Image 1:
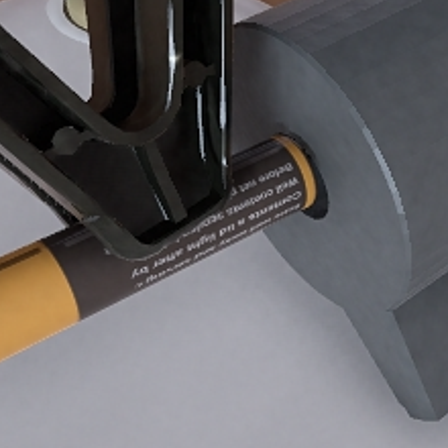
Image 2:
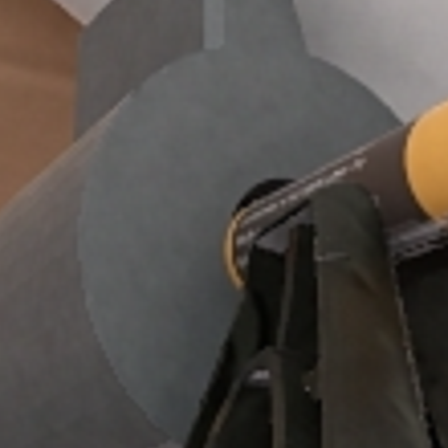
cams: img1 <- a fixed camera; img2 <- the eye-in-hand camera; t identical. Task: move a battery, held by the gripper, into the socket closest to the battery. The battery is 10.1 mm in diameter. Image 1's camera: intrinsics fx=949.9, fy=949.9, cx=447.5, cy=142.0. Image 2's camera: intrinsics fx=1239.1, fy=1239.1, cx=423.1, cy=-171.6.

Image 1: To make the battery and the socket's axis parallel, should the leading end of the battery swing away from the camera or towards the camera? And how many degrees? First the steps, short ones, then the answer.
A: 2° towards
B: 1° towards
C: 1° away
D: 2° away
If it were straight, the battery would be seen about 65° from end-on
It's seen about 63° from end-on
Its tail end leans 65 - 63 = 2° towards the camera, so its leading end points away from the camera
Final answer: A
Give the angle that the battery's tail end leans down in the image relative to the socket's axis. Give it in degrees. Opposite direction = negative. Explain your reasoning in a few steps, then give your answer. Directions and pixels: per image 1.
Leading end at (297, 168)
30 mm back along its center line: (79, 271)
If it were straight, that would be at (84, 286)
The difference has a component of 15.9 px up in the image
At about 8.88 px/mm, that's 15.9 / 8.88 = 1.8 mm
Its tail end leans asin(1.8 / 30) = 3° that way, so its leading end points down in the image
Final answer: -3
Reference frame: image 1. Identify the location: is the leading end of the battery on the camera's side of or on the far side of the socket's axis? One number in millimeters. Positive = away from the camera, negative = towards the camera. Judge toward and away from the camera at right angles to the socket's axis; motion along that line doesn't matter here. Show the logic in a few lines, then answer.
Image 1: leading end at (297, 168), socket at (298, 176)
Image 2: leading end at (268, 254), socket at (288, 241)
Let g be the gap along the axis, d the offset away from image 1's camera, and s the offset downward in image 1
s ≈ -1.0 mm
In image 1 it looks -0.4 mm out along the axis: 0.91 g + 0.42 d = -0.4
In image 2 it looks -2.3 mm out along the axis: 0.55 g + 0.81 d + 0.21 s = -2.3
Solving: g = 1.1 mm, d = -3.3 mm
Final answer: -3.3
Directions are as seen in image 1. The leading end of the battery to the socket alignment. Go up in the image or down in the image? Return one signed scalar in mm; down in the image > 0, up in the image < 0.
1.0
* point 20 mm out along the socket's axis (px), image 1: (167, 250)
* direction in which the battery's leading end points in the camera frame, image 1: [0.72, -0.37, 0.58]
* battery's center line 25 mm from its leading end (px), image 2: (406, 191)
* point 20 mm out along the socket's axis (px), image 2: (396, 178)
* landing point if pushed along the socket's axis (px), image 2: (262, 257)
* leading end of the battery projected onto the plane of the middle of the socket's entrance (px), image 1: (303, 164)
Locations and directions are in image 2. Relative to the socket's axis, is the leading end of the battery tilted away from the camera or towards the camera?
away
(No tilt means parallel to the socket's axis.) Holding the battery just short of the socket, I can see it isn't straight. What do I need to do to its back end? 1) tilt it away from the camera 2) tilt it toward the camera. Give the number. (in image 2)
1
